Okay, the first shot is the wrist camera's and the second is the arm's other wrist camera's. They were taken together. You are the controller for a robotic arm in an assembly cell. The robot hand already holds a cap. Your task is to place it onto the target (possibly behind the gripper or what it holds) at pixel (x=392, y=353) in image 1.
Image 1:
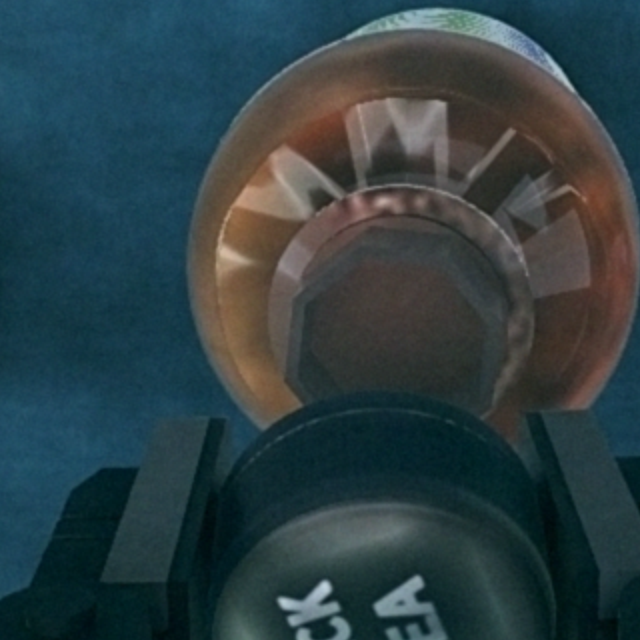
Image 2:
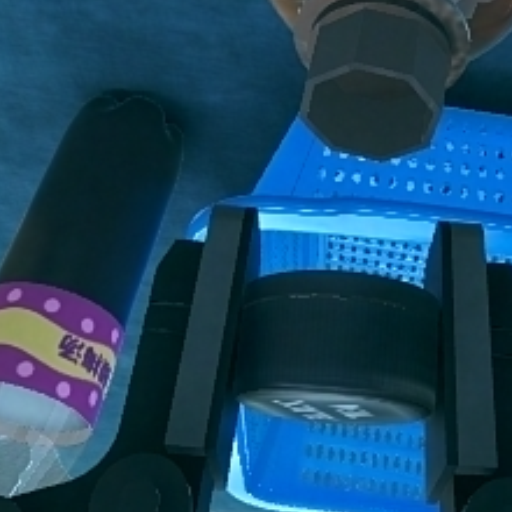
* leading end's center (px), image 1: (378, 531)
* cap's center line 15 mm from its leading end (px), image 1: (381, 634)
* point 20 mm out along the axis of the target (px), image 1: (380, 403)
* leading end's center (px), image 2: (341, 299)
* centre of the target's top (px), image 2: (368, 115)
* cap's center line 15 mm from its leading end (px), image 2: (333, 401)
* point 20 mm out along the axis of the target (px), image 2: (352, 212)
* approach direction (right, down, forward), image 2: [0.13, -0.73, 0.67]
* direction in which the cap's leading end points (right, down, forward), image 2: [0.07, -0.88, 0.47]
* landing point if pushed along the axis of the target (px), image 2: (366, 150)
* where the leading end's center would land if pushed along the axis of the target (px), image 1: (395, 436)
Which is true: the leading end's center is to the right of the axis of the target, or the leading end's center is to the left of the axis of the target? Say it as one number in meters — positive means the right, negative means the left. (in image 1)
0.002
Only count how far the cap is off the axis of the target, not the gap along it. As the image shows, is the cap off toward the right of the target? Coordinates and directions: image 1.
Yes
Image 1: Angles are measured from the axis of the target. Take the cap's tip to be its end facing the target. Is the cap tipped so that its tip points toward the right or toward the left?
Its tip points toward the left.
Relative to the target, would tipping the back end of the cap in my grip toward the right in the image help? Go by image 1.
No
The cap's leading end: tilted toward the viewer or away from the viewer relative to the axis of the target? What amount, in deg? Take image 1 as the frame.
toward, 13°
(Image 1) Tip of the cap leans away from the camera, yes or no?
No
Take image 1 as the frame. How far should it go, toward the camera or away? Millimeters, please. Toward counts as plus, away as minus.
+9 mm
